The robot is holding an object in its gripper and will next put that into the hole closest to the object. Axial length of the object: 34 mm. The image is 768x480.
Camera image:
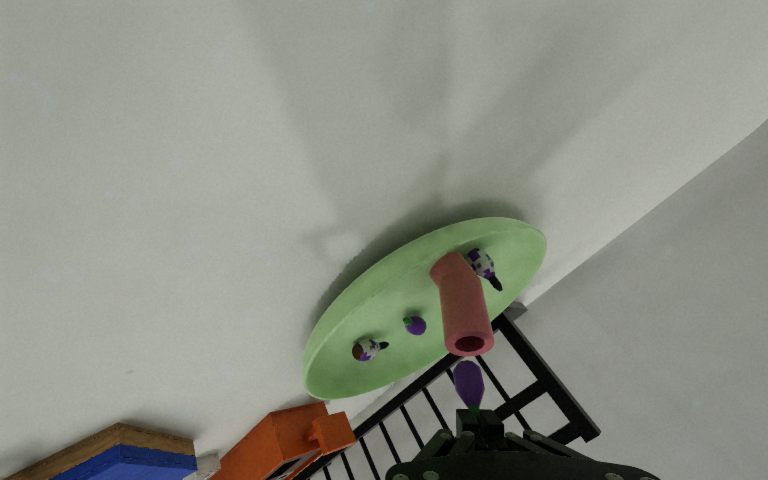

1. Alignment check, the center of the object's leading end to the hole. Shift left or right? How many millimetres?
4.0 mm right
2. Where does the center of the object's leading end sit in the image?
x=465, y=365
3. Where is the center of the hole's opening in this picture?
x=469, y=344
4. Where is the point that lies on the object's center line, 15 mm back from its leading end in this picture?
x=470, y=391
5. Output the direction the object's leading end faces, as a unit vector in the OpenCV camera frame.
[0.01, -0.65, 0.76]
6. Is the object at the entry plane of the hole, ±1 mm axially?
no
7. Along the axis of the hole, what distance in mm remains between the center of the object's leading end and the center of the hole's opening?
13.0 mm
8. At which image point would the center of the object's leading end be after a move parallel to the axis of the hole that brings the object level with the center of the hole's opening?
x=462, y=344
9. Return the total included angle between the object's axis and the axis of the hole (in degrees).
2
